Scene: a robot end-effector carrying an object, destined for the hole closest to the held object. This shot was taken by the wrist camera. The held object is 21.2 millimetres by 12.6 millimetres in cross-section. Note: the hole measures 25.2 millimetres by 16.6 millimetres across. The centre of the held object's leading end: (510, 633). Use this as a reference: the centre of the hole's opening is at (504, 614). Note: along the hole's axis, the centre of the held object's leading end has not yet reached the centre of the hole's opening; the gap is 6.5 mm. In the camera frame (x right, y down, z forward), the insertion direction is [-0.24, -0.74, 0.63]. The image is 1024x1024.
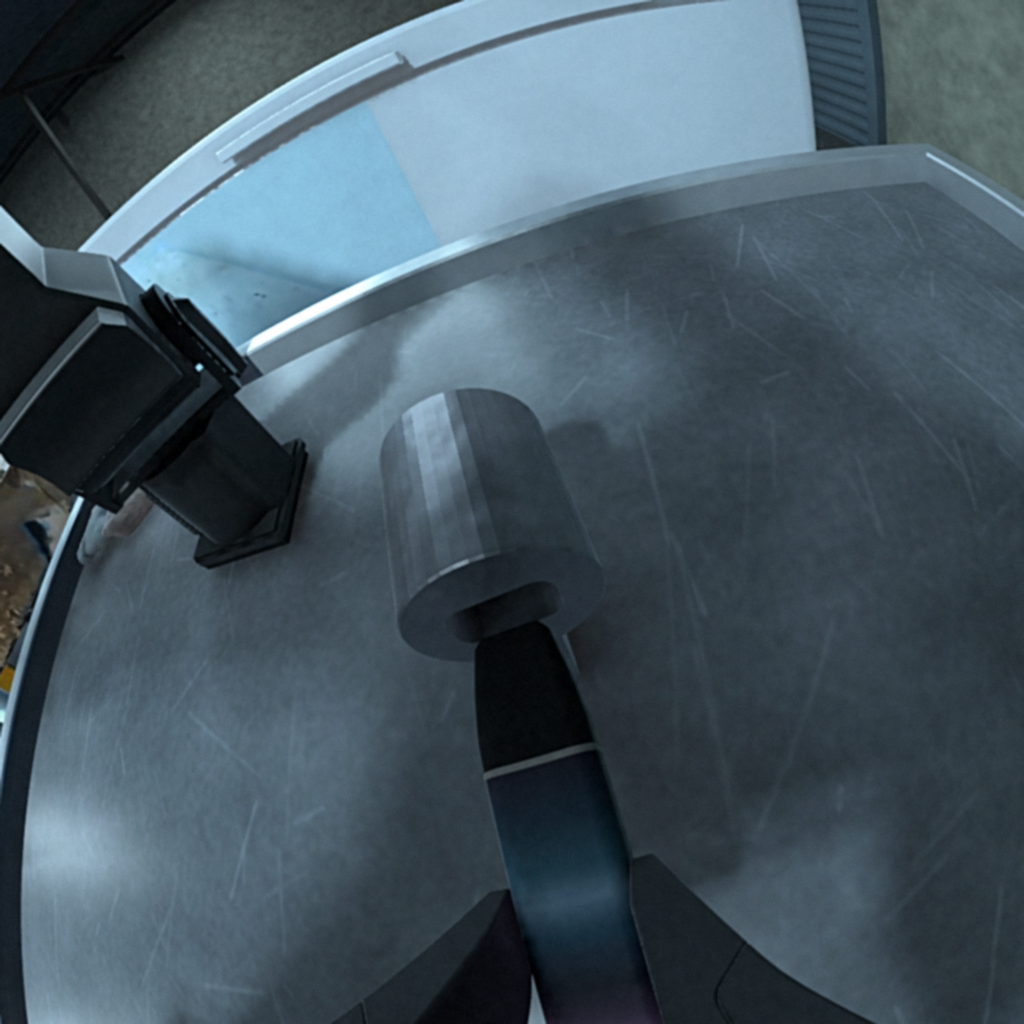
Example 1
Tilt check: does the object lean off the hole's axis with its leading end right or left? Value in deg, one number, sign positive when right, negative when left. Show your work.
Leading end at (510, 633)
50 mm back along its center line: (575, 883)
If it were straight, that would be at (581, 882)
The difference has a component of 6.7 px left
At about 5.98 px/mm, that's 6.7 / 5.98 = 1.1 mm
Its tail end leans asin(1.1 / 50) = 1° that way, so its leading end points right
=> 1
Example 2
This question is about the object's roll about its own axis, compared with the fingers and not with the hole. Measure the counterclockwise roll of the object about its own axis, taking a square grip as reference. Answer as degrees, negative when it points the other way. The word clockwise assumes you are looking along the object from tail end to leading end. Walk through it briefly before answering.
Across its leading end, its midline runs from (476, 645) to (545, 620)
Square in the fingers, that would run from (475, 645) to (546, 621)
So it's rolled about 1° counterclockwise
=> 1
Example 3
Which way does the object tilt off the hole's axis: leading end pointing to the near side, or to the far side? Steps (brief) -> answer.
If it were straight, the object would be seen about 64° from end-on
It's seen about 66° from end-on
Its tail end leans 66 - 64 = 2° to the far side, so its leading end points to the near side
=> Near side
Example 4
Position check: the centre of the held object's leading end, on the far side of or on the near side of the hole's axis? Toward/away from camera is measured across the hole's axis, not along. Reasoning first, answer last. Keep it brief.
Leading end at (510, 633), hole at (504, 614)
Gap along the axis ≈ 6.5 mm
Pushed straight in, it lands at (503, 606)
Its miss has a component of 8.3 px to the near side
Scale that way ≈ 2.28 px/mm
Offset = 8.3 / 2.28 = 3.6 mm
=> Near side
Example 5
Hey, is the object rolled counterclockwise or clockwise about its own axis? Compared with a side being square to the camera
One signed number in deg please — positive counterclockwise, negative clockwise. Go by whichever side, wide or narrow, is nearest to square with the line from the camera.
14
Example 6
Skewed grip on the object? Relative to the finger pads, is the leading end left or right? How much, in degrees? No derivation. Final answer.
0°
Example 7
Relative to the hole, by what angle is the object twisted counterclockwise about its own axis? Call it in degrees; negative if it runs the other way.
0
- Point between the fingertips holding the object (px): (571, 898)
